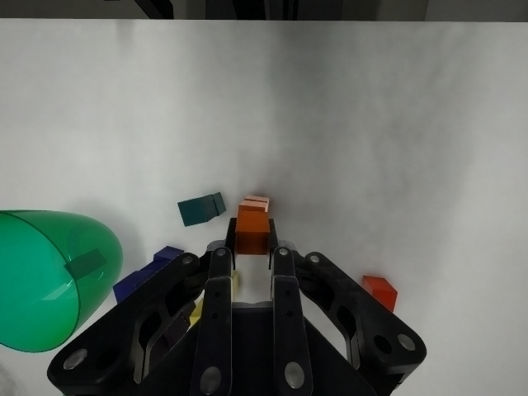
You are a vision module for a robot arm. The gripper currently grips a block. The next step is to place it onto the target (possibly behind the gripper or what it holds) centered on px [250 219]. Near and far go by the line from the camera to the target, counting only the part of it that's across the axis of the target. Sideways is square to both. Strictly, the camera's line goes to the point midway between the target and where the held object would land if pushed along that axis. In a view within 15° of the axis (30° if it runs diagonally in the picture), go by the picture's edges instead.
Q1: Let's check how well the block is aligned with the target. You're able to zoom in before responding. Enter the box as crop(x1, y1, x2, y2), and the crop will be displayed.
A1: crop(210, 170, 310, 270)
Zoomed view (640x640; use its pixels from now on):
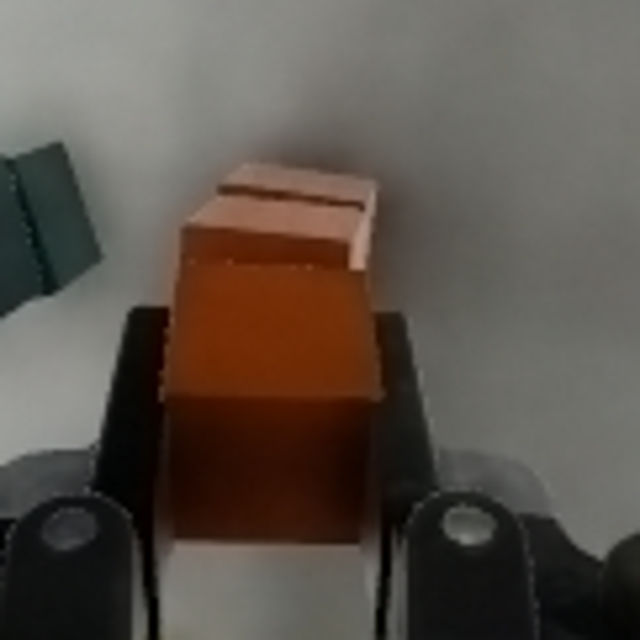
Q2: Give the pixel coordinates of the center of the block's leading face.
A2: (268, 336)
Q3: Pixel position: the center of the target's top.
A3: (260, 316)
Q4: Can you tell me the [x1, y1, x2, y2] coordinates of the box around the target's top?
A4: [170, 222, 353, 409]
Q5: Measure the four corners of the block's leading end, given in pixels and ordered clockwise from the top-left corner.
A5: (176, 258), (369, 266), (351, 406), (175, 401)
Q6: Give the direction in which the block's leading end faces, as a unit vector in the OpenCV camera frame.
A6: [-0.05, -0.53, 0.85]
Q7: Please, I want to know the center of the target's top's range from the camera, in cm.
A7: 16.3 cm
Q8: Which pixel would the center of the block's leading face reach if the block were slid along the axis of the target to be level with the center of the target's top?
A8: (279, 317)
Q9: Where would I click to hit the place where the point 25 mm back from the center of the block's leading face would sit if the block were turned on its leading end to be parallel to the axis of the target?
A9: (231, 399)
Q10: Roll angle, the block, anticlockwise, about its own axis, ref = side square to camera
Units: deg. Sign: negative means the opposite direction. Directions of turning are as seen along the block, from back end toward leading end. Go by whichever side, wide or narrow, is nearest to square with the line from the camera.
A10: -3
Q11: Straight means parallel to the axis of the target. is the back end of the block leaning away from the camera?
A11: yes
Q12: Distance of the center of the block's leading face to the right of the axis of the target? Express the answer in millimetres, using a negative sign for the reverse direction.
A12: 2.5
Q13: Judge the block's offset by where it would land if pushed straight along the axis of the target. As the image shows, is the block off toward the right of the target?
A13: Yes
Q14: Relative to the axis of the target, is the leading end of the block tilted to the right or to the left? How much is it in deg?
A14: Left, 19 deg
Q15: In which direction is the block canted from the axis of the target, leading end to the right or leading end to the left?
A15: Left
